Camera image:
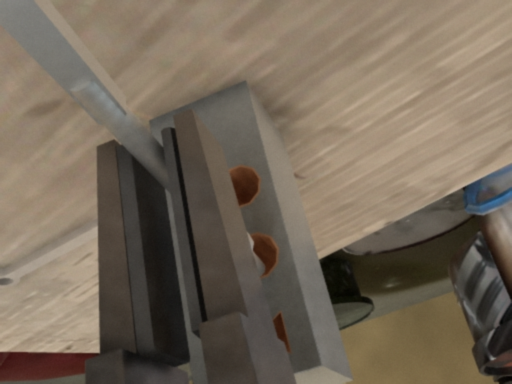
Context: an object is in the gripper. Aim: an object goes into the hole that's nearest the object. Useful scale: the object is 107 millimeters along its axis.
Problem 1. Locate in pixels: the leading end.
(257, 269)

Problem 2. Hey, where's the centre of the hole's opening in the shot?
(255, 256)

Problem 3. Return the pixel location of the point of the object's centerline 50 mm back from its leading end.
(176, 181)

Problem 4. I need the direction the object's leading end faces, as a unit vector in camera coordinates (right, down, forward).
[0.34, 0.48, 0.81]

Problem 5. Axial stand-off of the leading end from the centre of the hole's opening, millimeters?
1.1 mm

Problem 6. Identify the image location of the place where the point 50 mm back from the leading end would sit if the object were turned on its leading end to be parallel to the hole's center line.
(176, 207)

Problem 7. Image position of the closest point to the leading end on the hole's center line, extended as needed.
(254, 255)

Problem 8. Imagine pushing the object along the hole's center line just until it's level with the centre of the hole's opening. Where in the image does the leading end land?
(258, 270)

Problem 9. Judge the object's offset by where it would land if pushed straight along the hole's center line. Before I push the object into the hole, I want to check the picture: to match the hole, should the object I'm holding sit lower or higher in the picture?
higher

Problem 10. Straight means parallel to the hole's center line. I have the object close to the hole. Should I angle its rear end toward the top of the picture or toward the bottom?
Bottom
